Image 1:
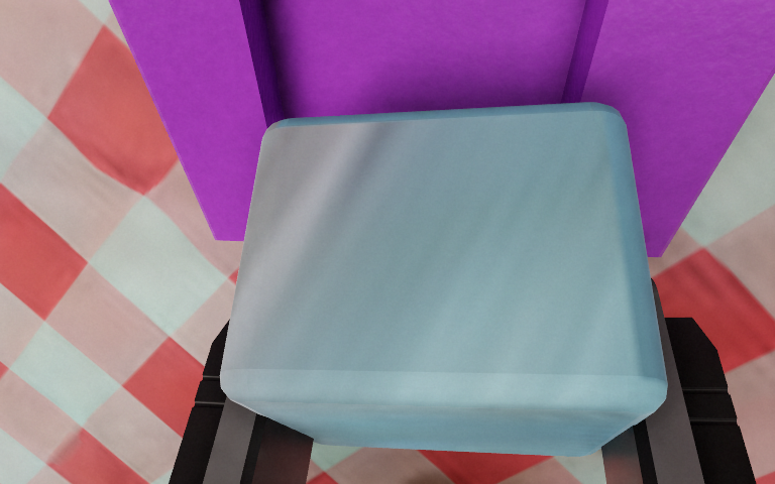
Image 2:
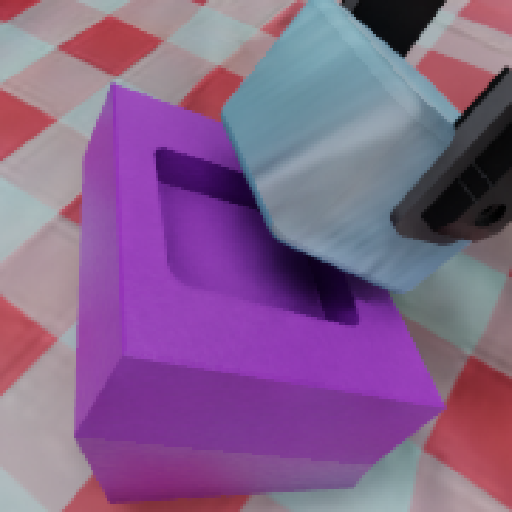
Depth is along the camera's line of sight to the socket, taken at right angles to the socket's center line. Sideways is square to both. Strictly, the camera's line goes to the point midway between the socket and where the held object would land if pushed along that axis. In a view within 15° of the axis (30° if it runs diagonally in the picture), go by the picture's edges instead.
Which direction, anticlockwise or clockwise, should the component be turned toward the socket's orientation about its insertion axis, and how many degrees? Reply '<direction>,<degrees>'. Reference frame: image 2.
clockwise,6
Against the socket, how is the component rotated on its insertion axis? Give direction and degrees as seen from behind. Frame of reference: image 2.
Anticlockwise 6°
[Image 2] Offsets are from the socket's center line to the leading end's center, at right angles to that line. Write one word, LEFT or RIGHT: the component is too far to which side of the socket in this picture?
RIGHT
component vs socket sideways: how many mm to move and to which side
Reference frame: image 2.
7.4 mm, left
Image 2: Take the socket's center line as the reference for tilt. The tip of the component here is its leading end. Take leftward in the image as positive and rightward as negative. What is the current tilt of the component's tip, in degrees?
9°
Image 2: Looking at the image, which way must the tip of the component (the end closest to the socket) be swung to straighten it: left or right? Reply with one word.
right
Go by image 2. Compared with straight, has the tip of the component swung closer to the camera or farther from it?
closer
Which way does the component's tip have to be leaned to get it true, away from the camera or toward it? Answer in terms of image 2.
Away
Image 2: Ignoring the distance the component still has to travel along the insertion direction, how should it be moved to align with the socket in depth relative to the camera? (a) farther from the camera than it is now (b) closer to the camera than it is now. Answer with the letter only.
b
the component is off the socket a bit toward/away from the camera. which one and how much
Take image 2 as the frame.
away, 11.5 mm
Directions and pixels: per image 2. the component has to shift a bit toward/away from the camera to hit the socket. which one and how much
toward, 11.5 mm
